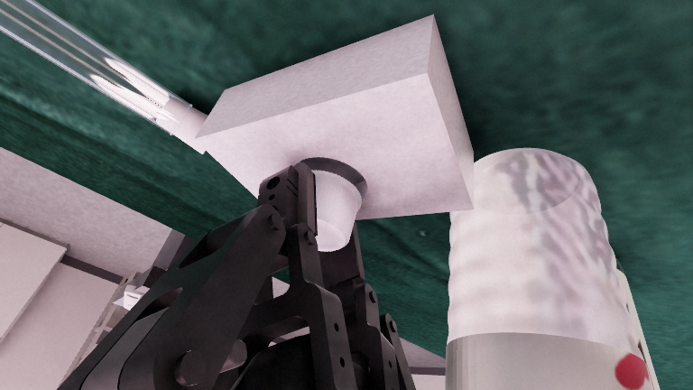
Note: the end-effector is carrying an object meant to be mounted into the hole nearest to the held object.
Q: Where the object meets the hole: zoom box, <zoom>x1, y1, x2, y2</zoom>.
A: <zoom>280, 110, 410, 240</zoom>
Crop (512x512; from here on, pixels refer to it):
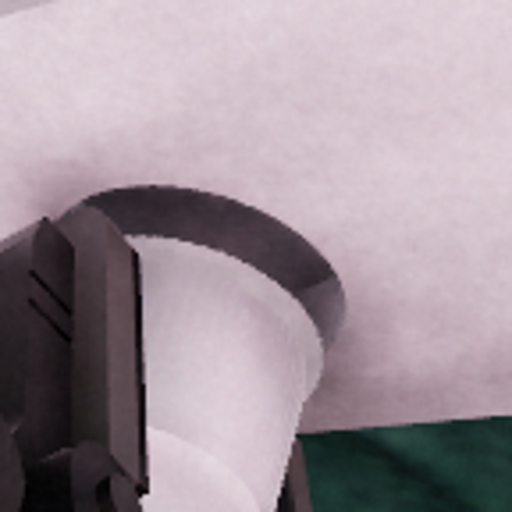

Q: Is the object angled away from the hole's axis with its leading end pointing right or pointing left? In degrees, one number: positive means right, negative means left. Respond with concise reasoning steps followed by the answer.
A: Leading end at [180, 332]
10 mm back along its center line: [158, 401]
If it were straight, that would be at [159, 402]
The difference has a component of 1.6 px left
At about 8.73 px/mm, that's 1.6 / 8.73 = 0.2 mm
Its tail end leans asin(0.2 / 10) = 1° that way, so its leading end points right
Final answer: 1

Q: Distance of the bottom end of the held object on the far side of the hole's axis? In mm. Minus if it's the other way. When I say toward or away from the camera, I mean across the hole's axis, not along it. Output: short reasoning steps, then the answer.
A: Leading end at [180, 332], hole at [195, 289]
Gap along the axis ≈ 2.6 mm
Pushed straight in, it lands at [185, 315]
Its miss has a component of 27.7 px away from the camera
Scale that way ≈ 4.81 px/mm
Offset = 27.7 / 4.81 = 5.8 mm
Final answer: 5.8

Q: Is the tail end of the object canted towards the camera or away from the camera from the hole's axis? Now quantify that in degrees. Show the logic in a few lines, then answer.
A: If it were straight, the object would be seen about 57° from end-on
It's seen about 56° from end-on
Its tail end leans 57 - 56 = 1° towards the camera, so its leading end points away from the camera
Final answer: towards, 1°
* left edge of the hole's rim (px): [46, 246]
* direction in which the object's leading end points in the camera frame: [0.21, -0.79, 0.58]
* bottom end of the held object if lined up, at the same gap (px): [189, 307]
